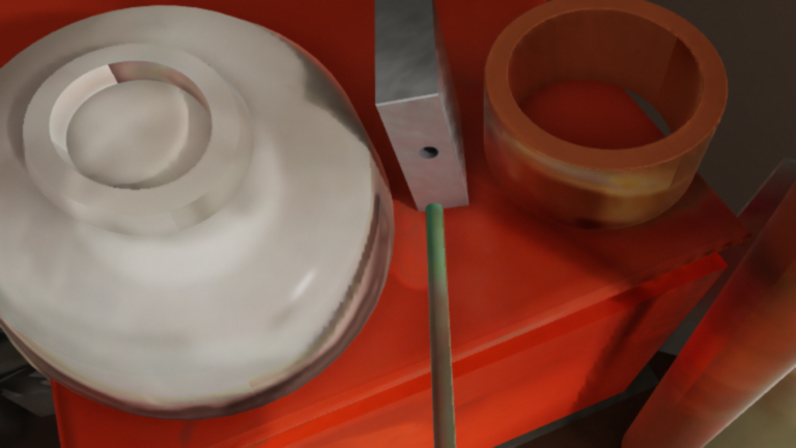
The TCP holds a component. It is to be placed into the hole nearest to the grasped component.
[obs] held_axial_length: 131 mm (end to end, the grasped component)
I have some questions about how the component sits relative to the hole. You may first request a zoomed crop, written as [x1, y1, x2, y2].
[350, 100, 540, 290]
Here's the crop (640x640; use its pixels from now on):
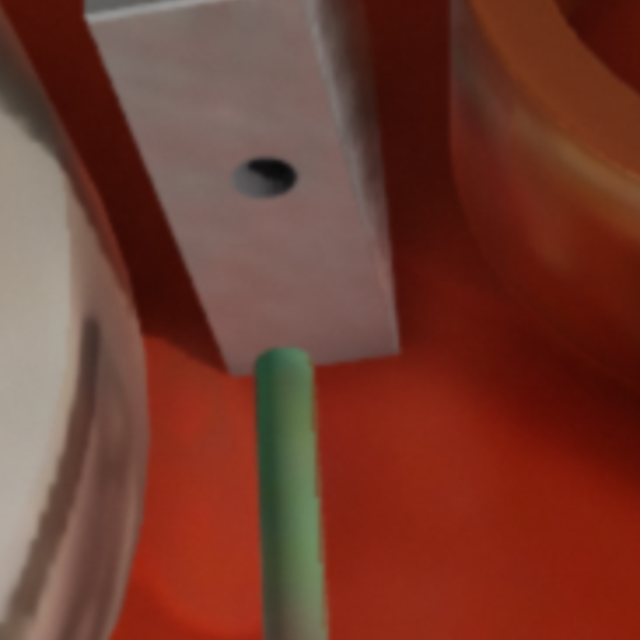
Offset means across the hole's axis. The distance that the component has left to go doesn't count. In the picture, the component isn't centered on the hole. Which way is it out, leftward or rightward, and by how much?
Rightward, 1.0 mm
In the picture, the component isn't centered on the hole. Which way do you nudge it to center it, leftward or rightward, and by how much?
Leftward, 1.0 mm
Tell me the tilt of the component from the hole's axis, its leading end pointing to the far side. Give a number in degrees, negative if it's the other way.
4.4
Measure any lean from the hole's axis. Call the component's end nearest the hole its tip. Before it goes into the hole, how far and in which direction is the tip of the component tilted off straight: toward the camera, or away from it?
4.4° away from the camera
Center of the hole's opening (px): (264, 178)
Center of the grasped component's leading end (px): (283, 363)
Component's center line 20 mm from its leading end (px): (290, 514)
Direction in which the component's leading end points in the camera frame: [-0.01, -0.82, 0.57]
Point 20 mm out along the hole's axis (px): (272, 321)
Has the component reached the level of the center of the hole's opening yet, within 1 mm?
No
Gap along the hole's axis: 25.4 mm
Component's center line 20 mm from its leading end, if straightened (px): (292, 521)
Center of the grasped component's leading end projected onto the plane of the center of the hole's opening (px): (272, 179)
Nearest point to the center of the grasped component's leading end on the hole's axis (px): (274, 361)
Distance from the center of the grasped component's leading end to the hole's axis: 1.1 mm
